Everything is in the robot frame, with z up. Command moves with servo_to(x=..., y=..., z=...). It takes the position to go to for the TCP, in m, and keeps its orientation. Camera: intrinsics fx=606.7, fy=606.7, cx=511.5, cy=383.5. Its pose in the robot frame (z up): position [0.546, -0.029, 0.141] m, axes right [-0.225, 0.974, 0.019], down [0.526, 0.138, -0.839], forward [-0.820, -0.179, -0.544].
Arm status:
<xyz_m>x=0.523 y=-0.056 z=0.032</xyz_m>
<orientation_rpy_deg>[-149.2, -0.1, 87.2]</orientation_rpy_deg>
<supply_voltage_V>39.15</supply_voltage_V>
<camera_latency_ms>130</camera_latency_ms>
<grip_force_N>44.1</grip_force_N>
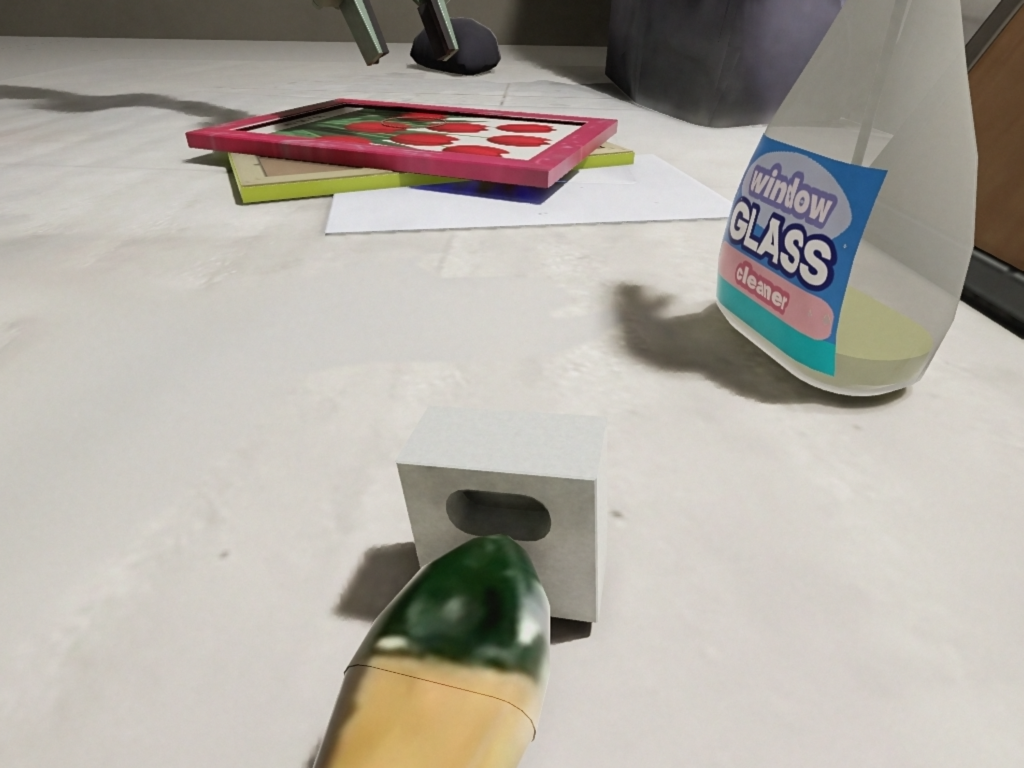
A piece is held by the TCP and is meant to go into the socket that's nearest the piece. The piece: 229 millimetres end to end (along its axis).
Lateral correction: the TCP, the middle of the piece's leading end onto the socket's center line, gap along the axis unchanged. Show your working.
Now at x=0.523 y=-0.056 z=0.032
Move by x=0.000 y=-0.002 z=0.004
x: 0.523 + 0.000 = 0.523
y: -0.056 - 0.002 = -0.058
z: 0.032 + 0.004 = 0.036
Final answer: servo_to(x=0.523, y=-0.058, z=0.036)

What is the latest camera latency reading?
130 ms

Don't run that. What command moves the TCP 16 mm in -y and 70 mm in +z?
servo_to(x=0.523, y=-0.072, z=0.102)
